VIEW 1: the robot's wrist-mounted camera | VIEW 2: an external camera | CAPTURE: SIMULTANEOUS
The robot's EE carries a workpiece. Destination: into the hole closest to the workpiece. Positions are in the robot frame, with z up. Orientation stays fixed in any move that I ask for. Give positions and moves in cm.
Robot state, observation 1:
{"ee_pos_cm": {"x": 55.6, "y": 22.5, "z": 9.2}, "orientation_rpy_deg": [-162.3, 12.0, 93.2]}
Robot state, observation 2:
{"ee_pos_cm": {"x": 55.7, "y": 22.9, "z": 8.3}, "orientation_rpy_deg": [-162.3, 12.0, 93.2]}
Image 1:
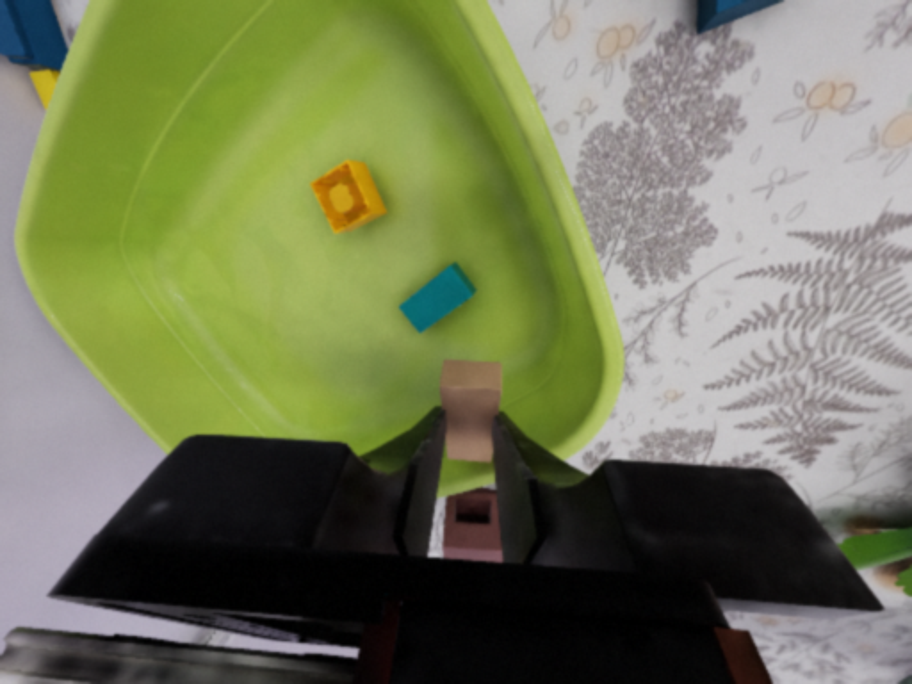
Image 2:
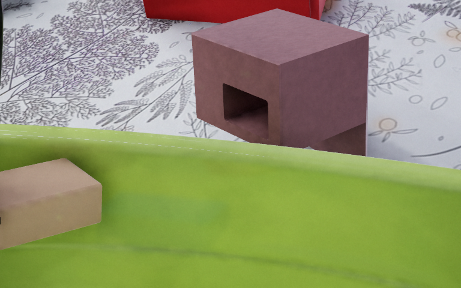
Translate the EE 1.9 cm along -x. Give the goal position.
{"x": 53.8, "y": 22.9, "z": 8.3}
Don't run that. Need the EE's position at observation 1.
{"x": 55.6, "y": 22.5, "z": 9.2}
